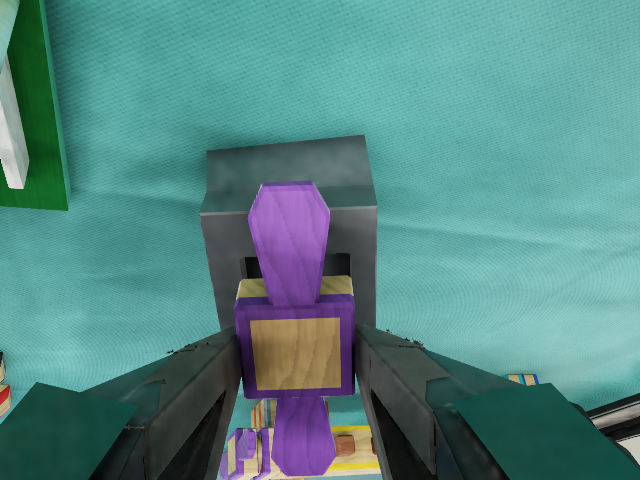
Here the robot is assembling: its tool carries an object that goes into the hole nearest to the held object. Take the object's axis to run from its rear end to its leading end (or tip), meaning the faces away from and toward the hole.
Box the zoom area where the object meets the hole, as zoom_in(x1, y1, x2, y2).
zoom_in(180, 160, 440, 420)
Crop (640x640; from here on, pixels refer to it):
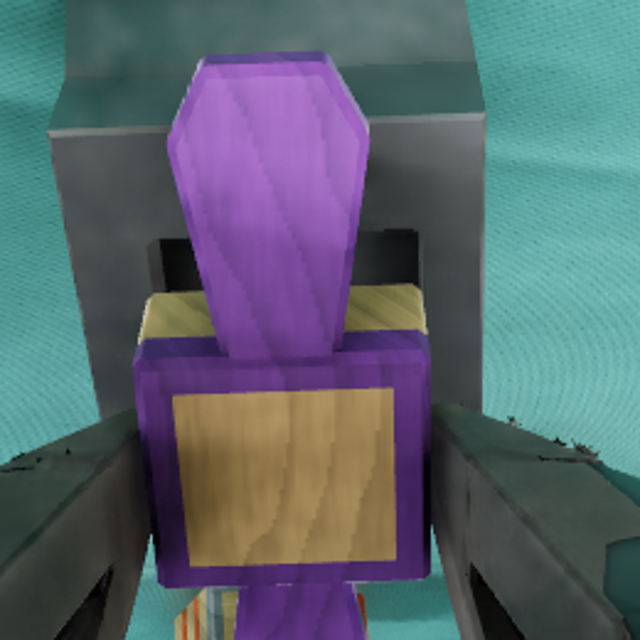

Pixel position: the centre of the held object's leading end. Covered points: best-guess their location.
(290,397)

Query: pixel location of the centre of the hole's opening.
(292,343)

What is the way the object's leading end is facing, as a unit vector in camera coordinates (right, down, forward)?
[-0.02, -0.44, 0.90]

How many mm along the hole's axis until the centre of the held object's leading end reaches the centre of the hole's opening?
18.1 mm

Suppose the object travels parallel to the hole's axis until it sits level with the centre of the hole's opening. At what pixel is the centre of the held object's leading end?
(294,306)

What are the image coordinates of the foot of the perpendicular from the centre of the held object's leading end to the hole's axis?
(288,435)

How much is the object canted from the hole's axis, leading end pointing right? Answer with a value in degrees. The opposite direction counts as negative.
0

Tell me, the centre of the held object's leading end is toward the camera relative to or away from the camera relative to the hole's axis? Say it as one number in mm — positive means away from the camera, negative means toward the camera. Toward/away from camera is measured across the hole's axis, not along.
-6.1

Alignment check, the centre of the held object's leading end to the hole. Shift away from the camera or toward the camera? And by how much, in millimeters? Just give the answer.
Away, 6.1 mm

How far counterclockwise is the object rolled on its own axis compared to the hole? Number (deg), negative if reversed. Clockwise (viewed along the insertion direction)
-1

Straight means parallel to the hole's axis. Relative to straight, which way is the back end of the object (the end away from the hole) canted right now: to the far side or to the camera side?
Camera side

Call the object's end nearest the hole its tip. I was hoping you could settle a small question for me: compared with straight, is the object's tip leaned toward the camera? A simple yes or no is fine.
No
